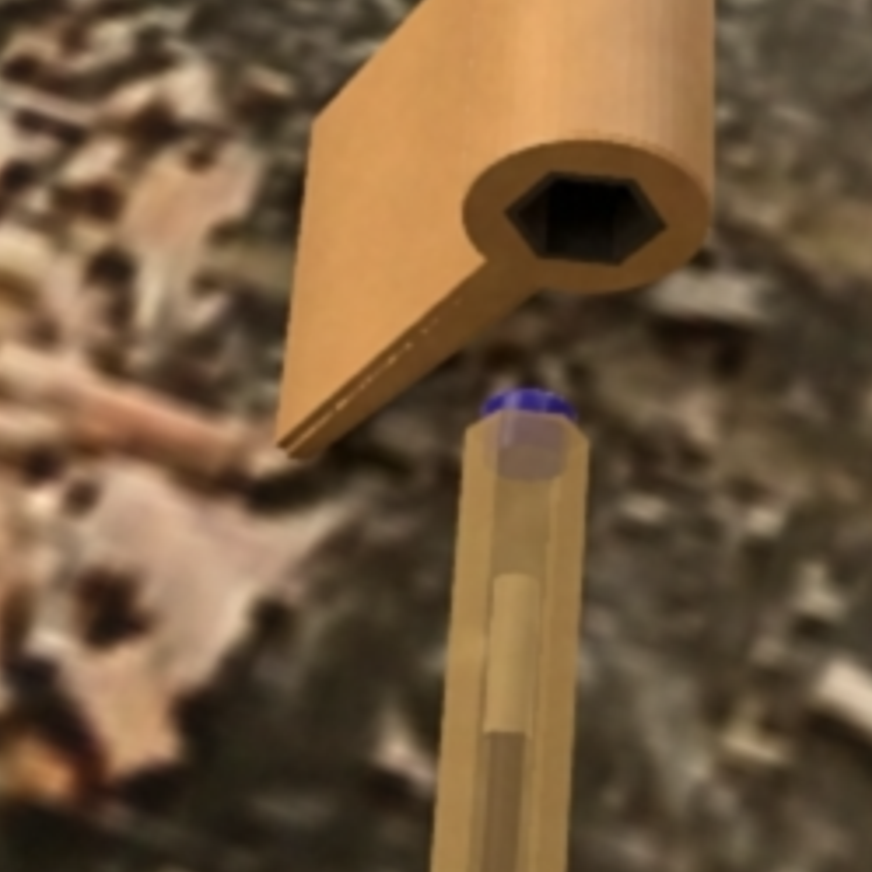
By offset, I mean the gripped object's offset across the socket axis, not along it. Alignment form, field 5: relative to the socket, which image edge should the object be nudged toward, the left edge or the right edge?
Right edge
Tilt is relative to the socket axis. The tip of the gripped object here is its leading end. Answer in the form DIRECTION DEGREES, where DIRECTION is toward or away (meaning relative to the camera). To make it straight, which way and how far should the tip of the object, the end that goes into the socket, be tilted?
away 7
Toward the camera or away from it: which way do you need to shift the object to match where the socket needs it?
Away
